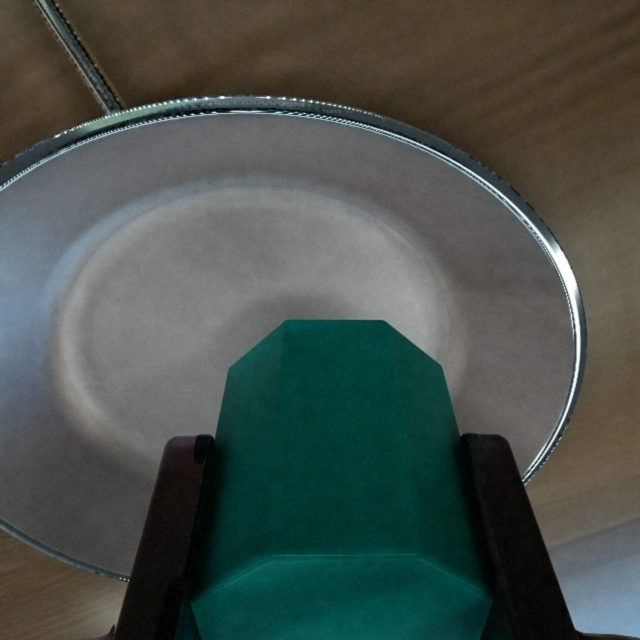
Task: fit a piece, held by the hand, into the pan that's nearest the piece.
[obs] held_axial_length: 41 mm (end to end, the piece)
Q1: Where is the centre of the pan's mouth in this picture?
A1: (264, 433)
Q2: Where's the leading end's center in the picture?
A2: (334, 394)
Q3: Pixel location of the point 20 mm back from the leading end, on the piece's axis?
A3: (337, 487)
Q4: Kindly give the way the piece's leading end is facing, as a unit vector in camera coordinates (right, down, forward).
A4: [0.00, -0.62, 0.79]
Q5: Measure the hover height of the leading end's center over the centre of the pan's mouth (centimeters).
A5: 0.66 cm
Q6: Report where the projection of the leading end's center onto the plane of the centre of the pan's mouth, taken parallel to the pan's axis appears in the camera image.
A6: (331, 371)
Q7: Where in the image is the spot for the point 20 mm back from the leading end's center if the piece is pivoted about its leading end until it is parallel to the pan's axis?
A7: (348, 485)
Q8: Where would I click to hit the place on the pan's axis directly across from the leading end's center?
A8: (264, 458)
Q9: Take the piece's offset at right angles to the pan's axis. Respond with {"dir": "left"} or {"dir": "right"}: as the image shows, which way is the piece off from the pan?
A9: {"dir": "right"}
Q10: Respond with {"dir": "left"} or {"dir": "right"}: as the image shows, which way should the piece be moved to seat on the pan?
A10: {"dir": "left"}
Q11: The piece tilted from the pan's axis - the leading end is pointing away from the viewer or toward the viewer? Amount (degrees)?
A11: toward, 1°
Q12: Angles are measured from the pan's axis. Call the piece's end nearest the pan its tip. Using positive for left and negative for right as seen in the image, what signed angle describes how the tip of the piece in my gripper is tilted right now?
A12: -5°
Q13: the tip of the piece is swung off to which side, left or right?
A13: right
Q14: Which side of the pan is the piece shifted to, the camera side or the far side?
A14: The camera side, 16.4 mm.
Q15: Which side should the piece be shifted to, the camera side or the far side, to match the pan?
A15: The far side, 16.4 mm.
